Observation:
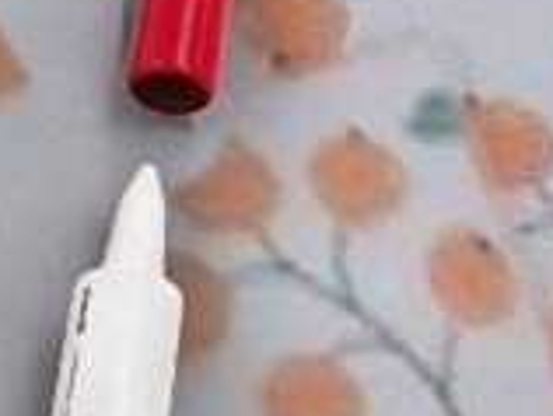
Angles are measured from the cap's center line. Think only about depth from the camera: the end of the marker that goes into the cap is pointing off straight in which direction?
Away from the camera
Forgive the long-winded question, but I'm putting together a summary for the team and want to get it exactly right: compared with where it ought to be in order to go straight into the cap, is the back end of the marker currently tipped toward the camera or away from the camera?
Toward
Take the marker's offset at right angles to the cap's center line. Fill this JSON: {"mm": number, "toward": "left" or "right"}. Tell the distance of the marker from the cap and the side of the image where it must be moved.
{"mm": 1.6, "toward": "right"}
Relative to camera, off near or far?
Far
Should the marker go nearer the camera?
Yes
